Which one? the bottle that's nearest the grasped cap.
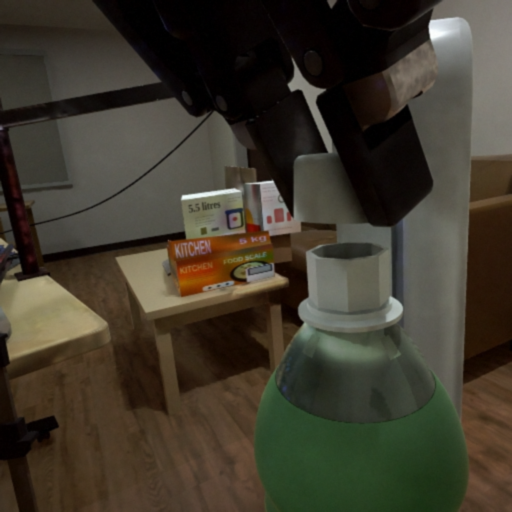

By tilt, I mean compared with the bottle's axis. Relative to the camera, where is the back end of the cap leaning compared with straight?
Away from the camera

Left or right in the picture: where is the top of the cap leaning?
Right

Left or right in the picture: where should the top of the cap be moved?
Left

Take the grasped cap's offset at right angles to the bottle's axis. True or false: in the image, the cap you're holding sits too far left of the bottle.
True

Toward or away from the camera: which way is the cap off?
Away from the camera

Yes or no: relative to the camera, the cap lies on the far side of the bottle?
Yes

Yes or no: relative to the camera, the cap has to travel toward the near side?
Yes
